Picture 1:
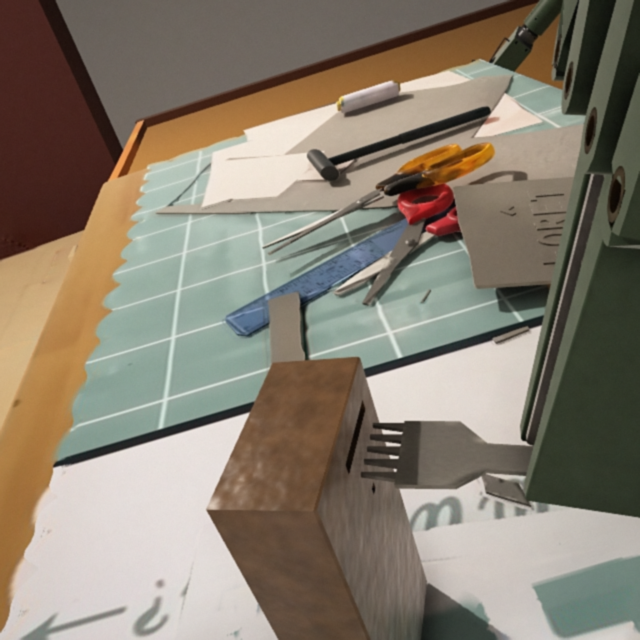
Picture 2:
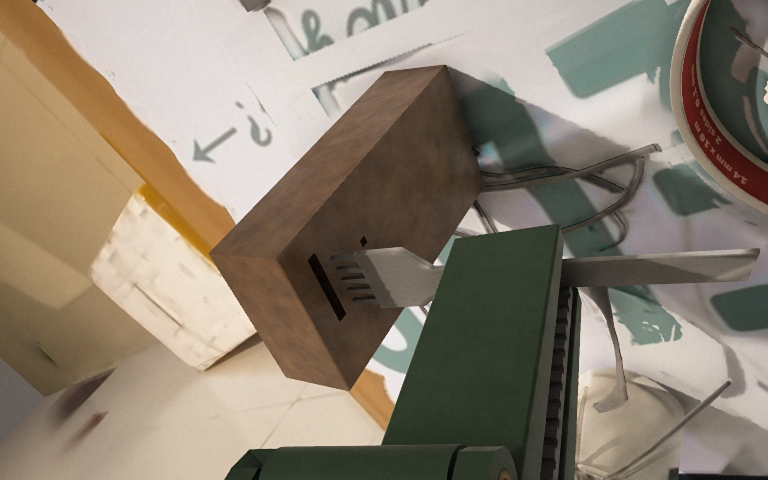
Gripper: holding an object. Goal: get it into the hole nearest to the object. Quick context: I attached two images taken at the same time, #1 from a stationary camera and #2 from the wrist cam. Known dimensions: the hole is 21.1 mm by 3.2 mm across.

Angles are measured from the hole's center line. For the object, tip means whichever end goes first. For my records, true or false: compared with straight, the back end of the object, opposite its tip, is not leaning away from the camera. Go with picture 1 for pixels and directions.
False

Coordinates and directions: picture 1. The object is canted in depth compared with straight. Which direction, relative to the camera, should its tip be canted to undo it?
Away from the camera

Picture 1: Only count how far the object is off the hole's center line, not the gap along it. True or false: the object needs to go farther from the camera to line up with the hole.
False

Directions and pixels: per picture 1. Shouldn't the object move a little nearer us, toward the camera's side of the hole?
Yes

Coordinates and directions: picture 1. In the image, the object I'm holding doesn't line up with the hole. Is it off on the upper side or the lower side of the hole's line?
lower

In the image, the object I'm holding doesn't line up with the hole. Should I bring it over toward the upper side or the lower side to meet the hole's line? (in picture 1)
upper

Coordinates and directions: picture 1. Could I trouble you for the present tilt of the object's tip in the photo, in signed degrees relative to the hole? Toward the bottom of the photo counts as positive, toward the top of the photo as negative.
-4.5°
